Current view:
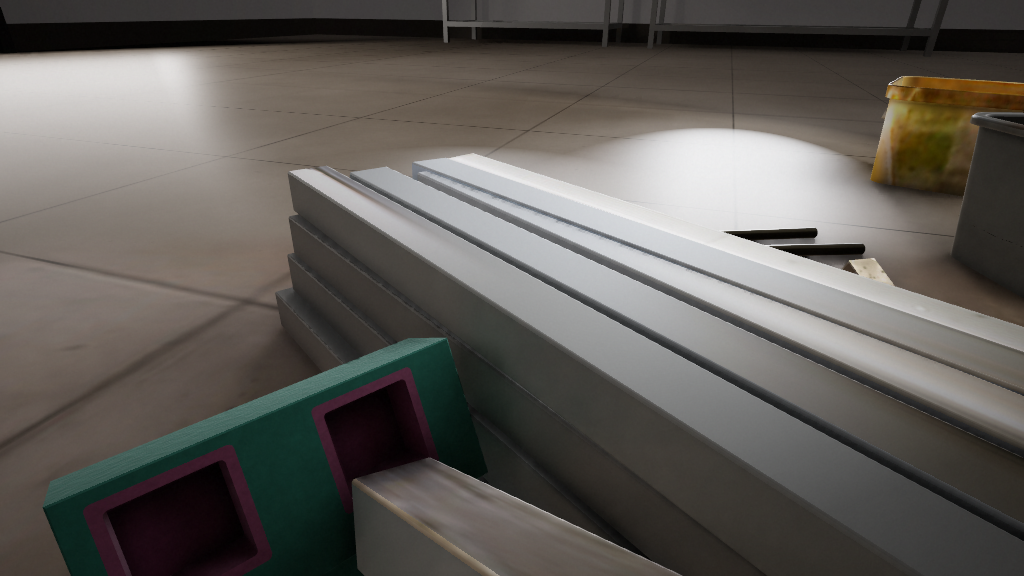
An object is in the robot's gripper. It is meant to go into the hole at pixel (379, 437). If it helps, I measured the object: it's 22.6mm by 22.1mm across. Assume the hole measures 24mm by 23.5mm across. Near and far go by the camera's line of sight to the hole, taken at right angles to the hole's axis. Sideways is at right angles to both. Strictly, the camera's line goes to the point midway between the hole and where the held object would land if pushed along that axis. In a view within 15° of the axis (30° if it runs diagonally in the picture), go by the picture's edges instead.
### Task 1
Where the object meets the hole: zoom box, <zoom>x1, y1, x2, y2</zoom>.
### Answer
<zoom>290, 286, 580, 576</zoom>
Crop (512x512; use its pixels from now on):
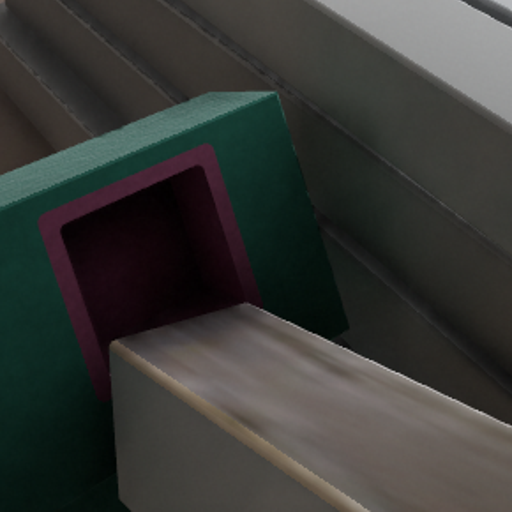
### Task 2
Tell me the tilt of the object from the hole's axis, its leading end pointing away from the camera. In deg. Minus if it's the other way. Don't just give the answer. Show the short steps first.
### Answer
If it were straight, the object would be seen about 30° from end-on
It's seen about 33° from end-on
Its tail end leans 33 - 30 = 3° farther from the camera, so its leading end points closer to the camera
So: -3
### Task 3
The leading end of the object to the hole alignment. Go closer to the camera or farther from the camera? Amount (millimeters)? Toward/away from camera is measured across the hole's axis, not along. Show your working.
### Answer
Leading end at (188, 398), hole at (157, 267)
Gap along the axis ≈ 7.7 mm
Pushed straight in, it lands at (165, 385)
Its miss has a component of 59.2 px farther from the camera
Scale that way ≈ 5.96 px/mm
Offset = 59.2 / 5.96 = 9.9 mm
So: closer, 9.9 mm
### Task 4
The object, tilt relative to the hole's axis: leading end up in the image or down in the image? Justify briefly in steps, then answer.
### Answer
Leading end at (188, 398)
20 mm back along its center line: (257, 446)
If it were straight, that would be at (255, 437)
The difference has a component of 7.9 px down in the image
At about 8.62 px/mm, that's 7.9 / 8.62 = 0.9 mm
Its tail end leans asin(0.9 / 20) = 3° that way, so its leading end points up in the image
So: up
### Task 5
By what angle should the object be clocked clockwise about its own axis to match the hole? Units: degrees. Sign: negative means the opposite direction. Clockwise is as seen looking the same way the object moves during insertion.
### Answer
-13
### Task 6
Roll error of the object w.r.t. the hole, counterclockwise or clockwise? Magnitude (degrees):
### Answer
clockwise, 13°
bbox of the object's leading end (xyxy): [108, 301, 260, 504]
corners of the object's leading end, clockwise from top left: (108, 341), (250, 301), (260, 449), (119, 504)
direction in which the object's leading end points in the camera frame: [-0.61, 0.01, 0.79]
